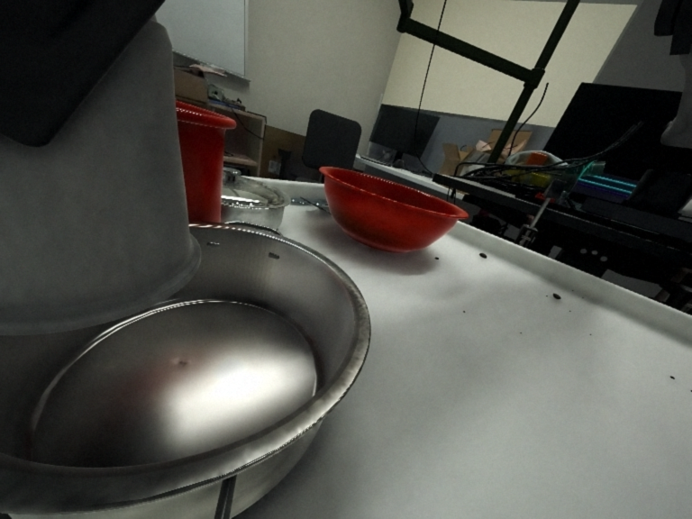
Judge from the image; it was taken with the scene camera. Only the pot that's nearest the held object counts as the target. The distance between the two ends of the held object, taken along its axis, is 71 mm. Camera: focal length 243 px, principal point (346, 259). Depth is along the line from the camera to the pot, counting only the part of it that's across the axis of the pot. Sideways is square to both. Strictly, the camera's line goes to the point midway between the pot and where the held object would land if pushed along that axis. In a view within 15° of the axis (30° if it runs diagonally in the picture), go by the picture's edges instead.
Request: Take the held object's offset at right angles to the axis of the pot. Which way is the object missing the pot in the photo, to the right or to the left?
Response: It's missing it to the left.
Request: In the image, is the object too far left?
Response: Yes
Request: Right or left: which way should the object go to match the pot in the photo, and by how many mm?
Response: Right, 25 mm
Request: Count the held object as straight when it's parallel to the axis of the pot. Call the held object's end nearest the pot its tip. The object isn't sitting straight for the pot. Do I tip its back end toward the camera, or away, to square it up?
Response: Away
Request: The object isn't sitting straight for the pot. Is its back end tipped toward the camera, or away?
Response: Toward
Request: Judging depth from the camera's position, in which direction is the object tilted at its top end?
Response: Toward the camera's position
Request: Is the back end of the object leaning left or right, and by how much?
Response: Left, 3.0°
